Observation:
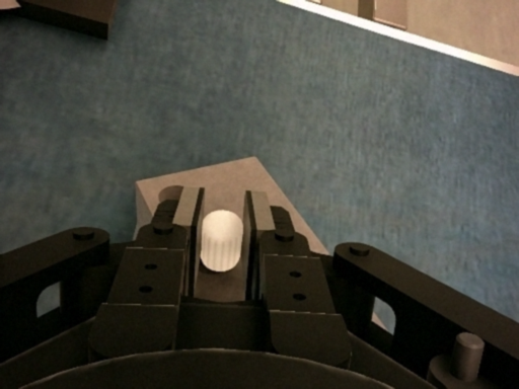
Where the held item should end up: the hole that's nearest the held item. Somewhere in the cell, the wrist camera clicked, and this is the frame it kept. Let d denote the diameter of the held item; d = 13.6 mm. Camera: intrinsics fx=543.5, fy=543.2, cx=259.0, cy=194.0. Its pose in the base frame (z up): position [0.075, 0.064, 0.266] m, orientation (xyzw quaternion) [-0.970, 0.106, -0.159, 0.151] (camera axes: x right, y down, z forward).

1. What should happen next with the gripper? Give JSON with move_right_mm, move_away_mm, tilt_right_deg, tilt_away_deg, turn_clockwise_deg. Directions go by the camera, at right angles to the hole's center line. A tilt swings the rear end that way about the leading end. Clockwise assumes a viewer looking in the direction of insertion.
{"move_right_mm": -3.2, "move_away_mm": 4.2, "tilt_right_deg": 0, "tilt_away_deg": 7, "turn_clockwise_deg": 0}

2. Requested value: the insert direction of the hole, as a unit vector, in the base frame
[0.00, -0.51, -0.86]

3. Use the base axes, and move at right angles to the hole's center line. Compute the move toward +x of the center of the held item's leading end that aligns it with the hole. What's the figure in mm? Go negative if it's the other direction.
-1.5

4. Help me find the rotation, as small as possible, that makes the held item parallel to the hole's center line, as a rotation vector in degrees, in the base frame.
[-6, 2, -1]
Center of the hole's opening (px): (210, 258)
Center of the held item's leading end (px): (219, 257)
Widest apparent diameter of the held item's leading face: 39 px
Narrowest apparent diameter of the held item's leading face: 32 px
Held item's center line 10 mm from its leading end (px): (221, 239)
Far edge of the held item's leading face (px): (221, 241)
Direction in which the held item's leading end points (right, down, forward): [-0.10, 0.67, 0.73]
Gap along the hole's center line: 5.8 mm
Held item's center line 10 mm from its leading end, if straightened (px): (221, 236)
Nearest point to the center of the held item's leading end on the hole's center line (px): (211, 247)
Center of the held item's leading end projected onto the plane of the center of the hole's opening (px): (218, 268)
